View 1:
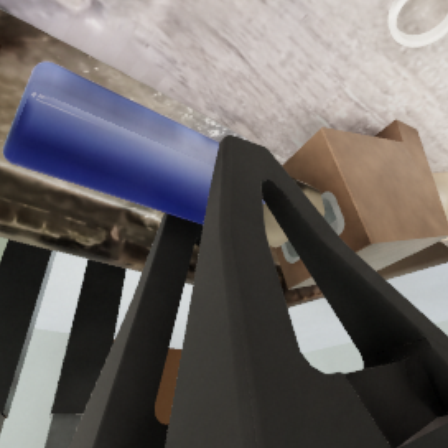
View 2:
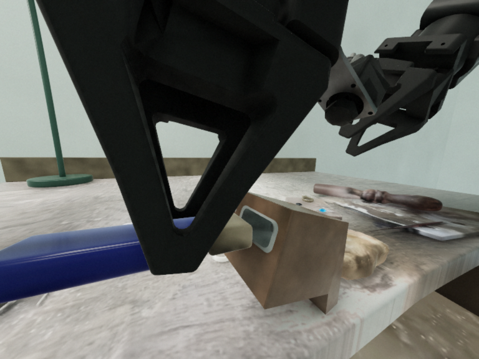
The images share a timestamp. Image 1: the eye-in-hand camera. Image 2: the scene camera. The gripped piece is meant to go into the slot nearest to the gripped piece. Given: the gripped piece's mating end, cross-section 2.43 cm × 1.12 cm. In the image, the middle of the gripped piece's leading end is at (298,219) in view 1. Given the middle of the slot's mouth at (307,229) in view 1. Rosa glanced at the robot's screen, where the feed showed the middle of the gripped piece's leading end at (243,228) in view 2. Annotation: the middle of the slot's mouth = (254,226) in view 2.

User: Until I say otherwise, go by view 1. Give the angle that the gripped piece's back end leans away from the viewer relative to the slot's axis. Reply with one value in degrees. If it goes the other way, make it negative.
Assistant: 0
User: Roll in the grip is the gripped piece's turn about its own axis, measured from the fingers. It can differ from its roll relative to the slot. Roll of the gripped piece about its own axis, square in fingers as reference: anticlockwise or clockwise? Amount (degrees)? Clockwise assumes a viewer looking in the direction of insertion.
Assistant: Anticlockwise, 1°
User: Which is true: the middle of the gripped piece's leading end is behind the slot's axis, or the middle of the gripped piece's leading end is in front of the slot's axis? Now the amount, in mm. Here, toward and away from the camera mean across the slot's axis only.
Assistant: In front, 0.9 mm
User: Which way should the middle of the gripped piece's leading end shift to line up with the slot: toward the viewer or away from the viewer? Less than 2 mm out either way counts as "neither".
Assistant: neither
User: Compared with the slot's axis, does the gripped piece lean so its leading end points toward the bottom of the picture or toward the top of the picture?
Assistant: Down
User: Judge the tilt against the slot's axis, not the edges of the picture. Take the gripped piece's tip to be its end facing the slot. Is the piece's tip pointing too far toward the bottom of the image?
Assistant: Yes
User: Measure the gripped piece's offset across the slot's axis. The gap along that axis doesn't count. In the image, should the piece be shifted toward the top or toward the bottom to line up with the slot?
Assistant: Toward the bottom
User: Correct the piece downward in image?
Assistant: Yes
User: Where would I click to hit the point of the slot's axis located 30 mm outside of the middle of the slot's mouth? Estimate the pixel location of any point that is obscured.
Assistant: (232,233)
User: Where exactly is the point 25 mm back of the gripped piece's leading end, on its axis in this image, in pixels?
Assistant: (236,194)
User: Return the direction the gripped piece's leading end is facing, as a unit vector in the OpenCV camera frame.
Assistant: [0.77, 0.30, 0.57]
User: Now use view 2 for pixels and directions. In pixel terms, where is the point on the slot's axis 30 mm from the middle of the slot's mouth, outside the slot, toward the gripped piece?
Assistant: (196,218)
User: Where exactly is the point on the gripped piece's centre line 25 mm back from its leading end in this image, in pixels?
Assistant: (190,236)
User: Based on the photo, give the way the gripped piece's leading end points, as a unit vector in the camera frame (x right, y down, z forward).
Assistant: [0.92, -0.02, 0.38]
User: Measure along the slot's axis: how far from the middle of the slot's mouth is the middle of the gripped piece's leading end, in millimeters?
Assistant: 4.8 mm
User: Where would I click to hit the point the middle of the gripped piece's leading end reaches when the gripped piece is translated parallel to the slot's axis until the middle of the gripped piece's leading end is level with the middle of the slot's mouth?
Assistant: (250,229)
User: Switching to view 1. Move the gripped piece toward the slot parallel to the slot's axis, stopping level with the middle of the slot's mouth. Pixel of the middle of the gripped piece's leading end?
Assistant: (309,219)
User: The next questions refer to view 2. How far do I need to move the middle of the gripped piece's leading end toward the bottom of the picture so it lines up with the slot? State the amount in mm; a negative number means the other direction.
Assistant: -1.7
